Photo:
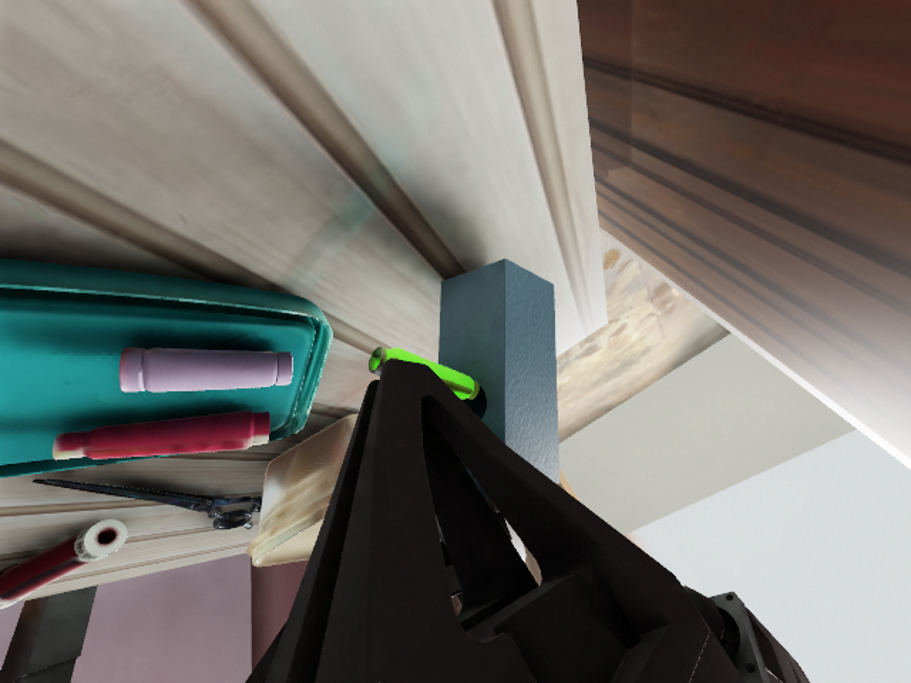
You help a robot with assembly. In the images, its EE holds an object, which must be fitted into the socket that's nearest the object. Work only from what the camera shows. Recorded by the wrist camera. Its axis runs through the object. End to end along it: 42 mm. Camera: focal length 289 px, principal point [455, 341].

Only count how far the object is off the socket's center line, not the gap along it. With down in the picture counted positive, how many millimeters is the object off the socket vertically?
-4.8 mm
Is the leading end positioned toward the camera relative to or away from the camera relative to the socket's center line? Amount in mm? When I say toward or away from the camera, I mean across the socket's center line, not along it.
toward, 1.2 mm
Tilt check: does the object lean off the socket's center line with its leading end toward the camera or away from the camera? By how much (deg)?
toward, 2.0°
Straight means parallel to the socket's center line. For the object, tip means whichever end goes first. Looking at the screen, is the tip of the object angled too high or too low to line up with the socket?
Too low
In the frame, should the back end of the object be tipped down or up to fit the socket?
down
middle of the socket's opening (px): [472, 402]
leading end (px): [472, 390]
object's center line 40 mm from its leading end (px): [382, 360]
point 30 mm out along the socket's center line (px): [408, 404]
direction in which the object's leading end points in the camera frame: [0.73, 0.33, 0.60]
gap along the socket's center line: 0.9 mm
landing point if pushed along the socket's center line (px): [474, 390]
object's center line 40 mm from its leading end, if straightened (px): [380, 388]
